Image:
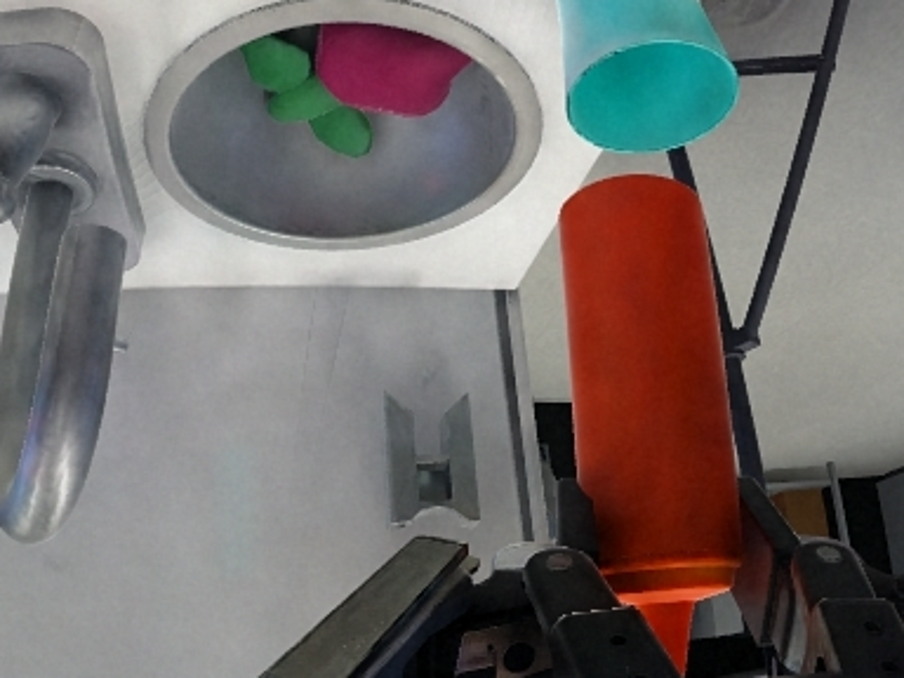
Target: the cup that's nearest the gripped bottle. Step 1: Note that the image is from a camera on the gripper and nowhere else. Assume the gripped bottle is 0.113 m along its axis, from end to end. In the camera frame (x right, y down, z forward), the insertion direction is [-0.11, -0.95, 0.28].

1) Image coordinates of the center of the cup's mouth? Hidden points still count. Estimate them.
(653, 101)
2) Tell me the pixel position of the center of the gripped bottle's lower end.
(630, 212)
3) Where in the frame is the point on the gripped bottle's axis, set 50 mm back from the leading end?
(650, 405)
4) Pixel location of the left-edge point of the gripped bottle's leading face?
(559, 223)
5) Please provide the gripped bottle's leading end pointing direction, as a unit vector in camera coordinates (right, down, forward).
[-0.03, -0.96, 0.27]
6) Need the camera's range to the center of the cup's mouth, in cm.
21.3 cm
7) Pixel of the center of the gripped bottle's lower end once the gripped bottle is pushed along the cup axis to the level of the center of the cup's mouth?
(605, 103)
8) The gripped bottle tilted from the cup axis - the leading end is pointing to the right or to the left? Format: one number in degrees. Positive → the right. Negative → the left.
4
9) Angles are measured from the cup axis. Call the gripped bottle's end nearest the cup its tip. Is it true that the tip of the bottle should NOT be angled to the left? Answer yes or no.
no
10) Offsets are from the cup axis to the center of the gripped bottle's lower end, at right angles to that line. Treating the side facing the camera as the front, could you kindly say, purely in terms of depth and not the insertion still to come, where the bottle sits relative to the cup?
In front of it
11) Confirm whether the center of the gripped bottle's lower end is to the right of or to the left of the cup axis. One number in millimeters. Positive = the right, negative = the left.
-13
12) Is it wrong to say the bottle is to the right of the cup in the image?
Yes
